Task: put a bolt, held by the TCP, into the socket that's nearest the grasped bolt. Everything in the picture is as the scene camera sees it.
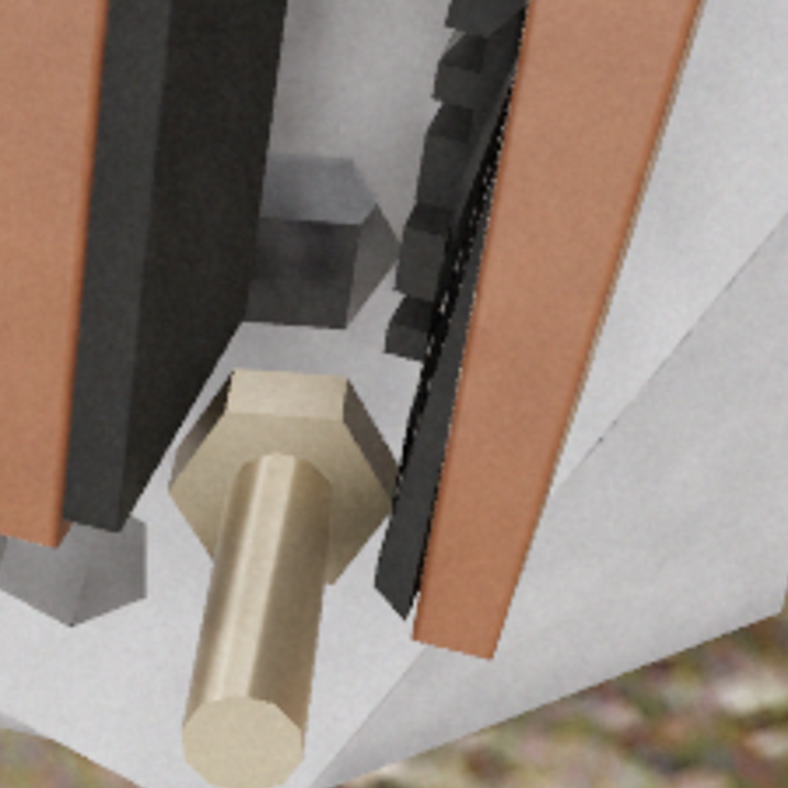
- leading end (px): (287, 455)
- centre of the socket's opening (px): (292, 241)
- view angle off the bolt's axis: 32°
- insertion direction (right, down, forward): [0.09, -0.54, 0.84]
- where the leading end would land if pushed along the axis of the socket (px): (331, 200)
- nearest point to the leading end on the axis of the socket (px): (242, 500)
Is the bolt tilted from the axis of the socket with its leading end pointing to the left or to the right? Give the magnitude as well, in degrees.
0°
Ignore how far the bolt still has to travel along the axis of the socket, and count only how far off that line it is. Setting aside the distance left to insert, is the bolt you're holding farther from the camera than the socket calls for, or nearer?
Nearer
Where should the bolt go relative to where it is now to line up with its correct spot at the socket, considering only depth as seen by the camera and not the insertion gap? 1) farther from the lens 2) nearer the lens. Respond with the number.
1
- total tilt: 0°
